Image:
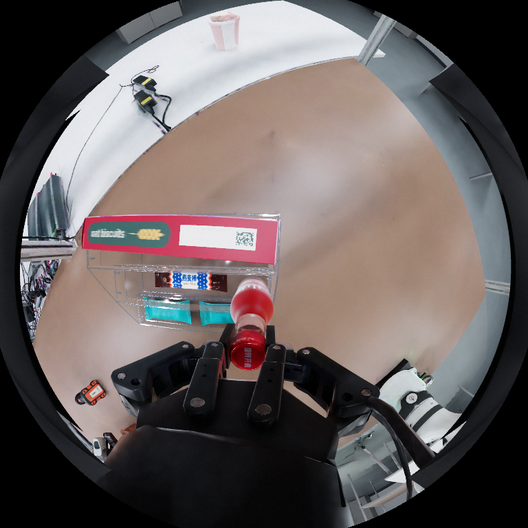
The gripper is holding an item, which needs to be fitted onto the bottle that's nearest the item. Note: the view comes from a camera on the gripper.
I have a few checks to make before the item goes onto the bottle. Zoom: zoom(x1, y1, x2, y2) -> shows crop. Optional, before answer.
zoom(190, 300, 290, 400)
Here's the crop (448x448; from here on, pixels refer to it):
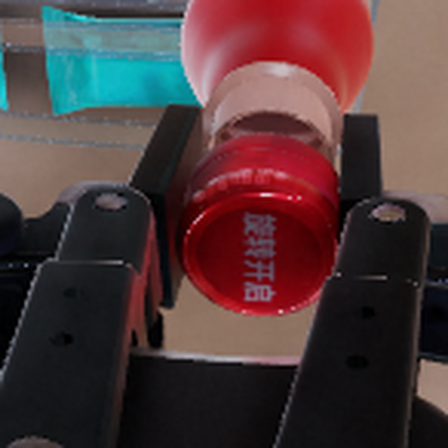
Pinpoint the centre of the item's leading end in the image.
(266, 199)
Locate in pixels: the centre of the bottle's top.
(269, 166)
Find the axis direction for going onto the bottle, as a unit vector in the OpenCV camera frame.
[-0.04, -0.07, 1.00]
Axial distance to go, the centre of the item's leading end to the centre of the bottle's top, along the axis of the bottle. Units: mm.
4.8 mm
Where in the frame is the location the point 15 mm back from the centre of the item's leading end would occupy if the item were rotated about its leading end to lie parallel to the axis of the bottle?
(263, 241)
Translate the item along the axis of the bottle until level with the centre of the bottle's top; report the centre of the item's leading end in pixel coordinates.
(267, 187)
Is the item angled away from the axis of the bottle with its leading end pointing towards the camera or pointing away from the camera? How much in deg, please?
Towards, 2.8°
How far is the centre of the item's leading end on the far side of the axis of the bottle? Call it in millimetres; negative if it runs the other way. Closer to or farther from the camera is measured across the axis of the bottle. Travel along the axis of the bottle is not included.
4.4
